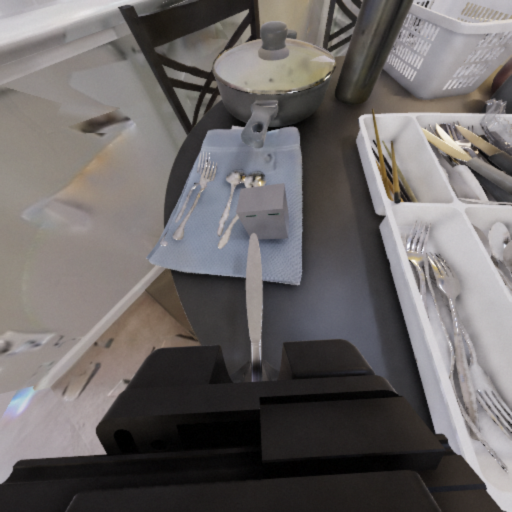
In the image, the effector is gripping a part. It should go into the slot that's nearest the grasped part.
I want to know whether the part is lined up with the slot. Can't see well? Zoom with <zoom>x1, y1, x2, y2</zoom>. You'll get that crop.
<zoom>210, 190, 310, 290</zoom>
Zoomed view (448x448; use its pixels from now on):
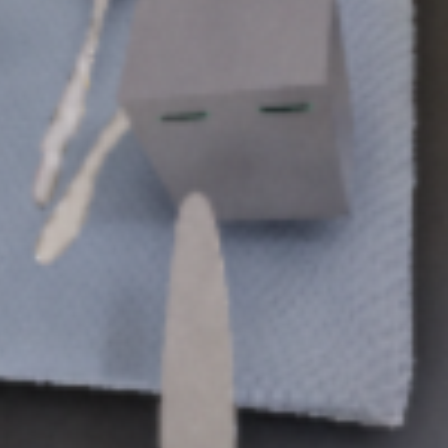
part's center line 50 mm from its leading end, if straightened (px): (168, 373)
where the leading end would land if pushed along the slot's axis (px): (203, 134)
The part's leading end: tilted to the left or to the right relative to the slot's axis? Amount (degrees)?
left, 9°
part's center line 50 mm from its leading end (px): (199, 375)
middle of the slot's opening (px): (183, 117)
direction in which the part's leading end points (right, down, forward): [-0.03, -0.92, 0.40]
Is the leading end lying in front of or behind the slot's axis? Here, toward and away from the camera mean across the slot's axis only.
behind
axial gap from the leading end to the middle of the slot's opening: 19.5 mm
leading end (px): (194, 194)
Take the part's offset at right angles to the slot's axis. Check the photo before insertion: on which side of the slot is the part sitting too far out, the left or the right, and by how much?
The right, 6.0 mm
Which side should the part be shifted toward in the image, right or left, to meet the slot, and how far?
Left, 6.0 mm
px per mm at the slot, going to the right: 3.7
